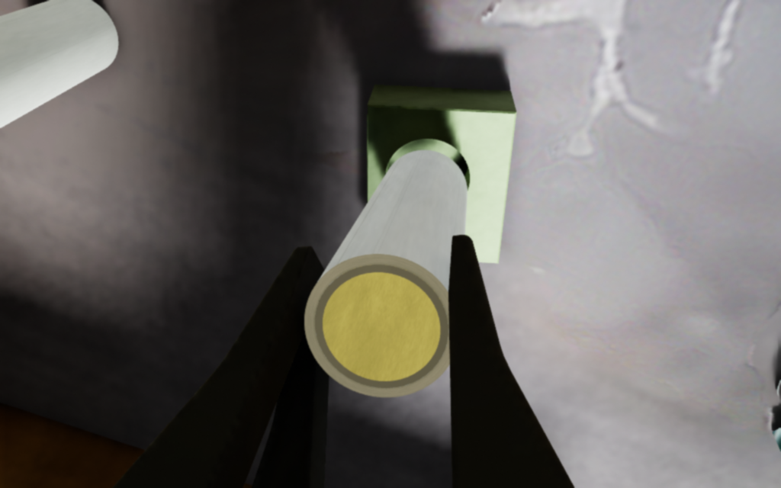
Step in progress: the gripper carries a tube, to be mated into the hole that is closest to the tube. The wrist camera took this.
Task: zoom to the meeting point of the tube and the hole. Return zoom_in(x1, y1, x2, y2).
zoom_in(220, 0, 670, 450)
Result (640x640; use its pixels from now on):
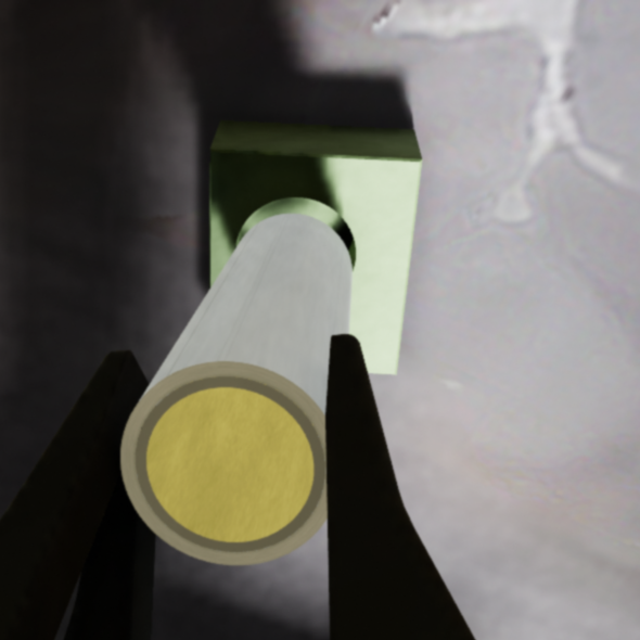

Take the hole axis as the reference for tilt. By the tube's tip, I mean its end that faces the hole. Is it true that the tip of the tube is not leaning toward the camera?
Yes

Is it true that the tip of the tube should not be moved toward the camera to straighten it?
No
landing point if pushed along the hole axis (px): (293, 255)
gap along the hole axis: 11 mm
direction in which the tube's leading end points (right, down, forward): [0.12, -0.30, 0.95]
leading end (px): (291, 273)
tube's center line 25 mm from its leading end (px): (282, 300)
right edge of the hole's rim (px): (355, 259)
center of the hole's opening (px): (295, 254)
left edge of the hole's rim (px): (235, 250)
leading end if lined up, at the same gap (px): (294, 272)
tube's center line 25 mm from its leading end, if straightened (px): (287, 321)
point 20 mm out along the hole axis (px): (292, 289)

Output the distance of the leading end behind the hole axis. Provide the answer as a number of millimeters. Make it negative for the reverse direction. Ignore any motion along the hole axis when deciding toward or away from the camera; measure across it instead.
0
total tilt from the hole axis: 12 deg
